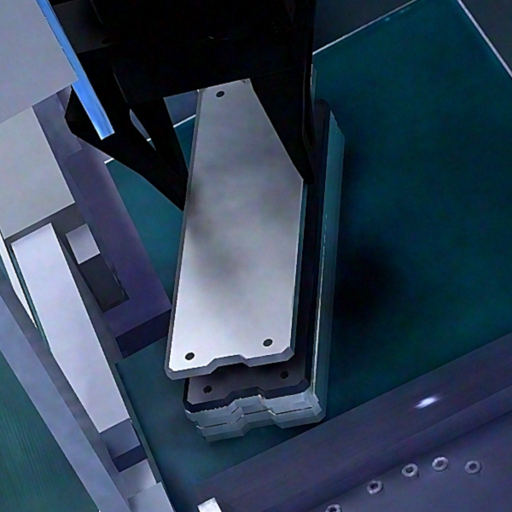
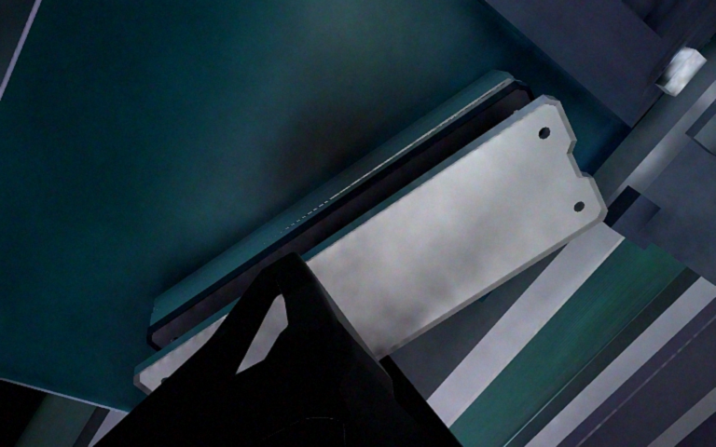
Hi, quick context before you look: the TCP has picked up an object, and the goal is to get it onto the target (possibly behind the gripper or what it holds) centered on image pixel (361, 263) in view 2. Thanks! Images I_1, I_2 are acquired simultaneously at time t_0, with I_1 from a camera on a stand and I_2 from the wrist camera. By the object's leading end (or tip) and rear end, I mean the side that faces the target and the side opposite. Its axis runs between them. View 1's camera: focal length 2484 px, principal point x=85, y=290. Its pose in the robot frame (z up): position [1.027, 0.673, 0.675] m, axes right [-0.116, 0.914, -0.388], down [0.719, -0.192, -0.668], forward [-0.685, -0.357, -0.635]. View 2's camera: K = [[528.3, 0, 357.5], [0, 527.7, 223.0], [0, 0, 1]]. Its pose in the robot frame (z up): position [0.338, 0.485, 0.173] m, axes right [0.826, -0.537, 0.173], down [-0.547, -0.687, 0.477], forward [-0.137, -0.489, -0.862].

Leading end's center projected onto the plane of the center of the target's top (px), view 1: x=260, y=246
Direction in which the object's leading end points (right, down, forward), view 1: [0.37, 0.66, 0.66]
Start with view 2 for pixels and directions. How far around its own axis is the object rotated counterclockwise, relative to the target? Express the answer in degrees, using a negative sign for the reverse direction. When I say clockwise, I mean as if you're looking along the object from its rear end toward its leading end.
-0.4
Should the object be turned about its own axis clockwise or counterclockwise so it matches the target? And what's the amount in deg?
Counterclockwise, 0.4°
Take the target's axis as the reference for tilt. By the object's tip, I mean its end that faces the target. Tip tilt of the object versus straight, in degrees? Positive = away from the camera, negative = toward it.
+1.5°
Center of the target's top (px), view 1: x=258, y=246
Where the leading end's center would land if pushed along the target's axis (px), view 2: x=360, y=262
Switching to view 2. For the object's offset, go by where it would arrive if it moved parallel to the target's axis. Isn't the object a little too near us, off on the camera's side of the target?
Yes
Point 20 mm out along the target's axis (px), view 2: x=371, y=295
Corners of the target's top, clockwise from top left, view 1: x=215, y=124, x=328, y=98, x=307, y=385, x=181, y=409
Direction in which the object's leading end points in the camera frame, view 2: [-0.18, -0.45, 0.87]
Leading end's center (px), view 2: x=369, y=289
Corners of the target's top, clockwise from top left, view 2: x=140, y=337, x=526, y=77, x=578, y=191, x=231, y=409
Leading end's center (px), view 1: x=245, y=216
